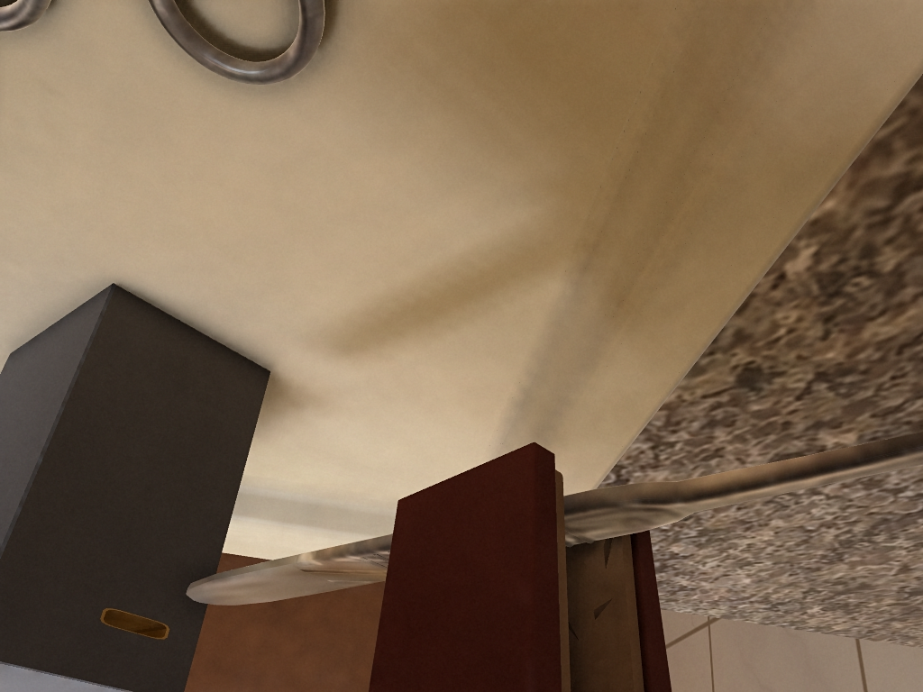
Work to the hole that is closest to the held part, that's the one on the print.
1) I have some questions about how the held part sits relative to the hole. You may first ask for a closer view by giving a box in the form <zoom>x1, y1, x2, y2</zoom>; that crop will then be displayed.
<zoom>0, 312, 380, 692</zoom>
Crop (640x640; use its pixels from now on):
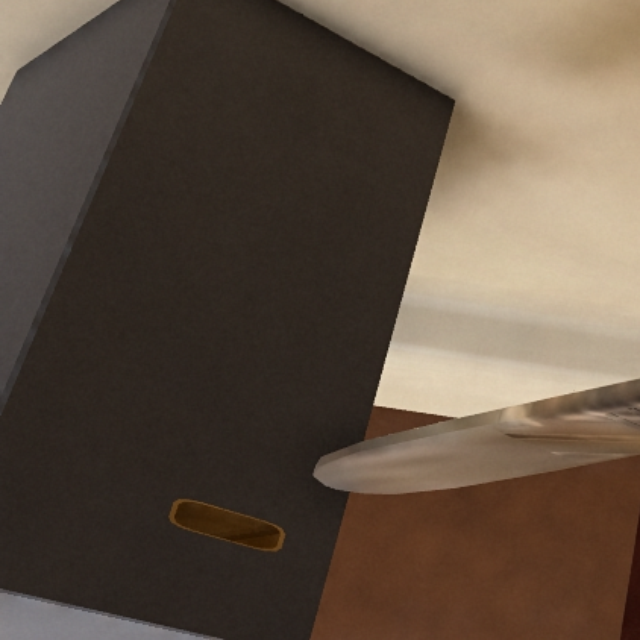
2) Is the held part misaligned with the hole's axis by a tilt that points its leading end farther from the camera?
Yes
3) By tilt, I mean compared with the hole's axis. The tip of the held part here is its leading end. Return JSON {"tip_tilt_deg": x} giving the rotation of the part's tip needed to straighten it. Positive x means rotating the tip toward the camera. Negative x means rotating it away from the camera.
{"tip_tilt_deg": 3}
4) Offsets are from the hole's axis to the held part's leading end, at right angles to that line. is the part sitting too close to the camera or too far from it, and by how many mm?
too far from the camera, 4.3 mm
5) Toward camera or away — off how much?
4.3 mm away from the camera.
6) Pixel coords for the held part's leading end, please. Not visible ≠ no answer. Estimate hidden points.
x=332, y=480
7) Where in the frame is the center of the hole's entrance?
x=228, y=525
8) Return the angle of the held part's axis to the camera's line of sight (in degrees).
29
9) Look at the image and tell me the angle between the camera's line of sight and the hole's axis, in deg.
28
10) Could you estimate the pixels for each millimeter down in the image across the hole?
8.9
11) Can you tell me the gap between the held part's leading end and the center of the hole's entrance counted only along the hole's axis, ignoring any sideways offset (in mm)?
15.4
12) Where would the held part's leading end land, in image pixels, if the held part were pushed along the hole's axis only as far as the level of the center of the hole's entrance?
x=261, y=494
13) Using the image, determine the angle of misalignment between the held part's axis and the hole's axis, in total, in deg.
3
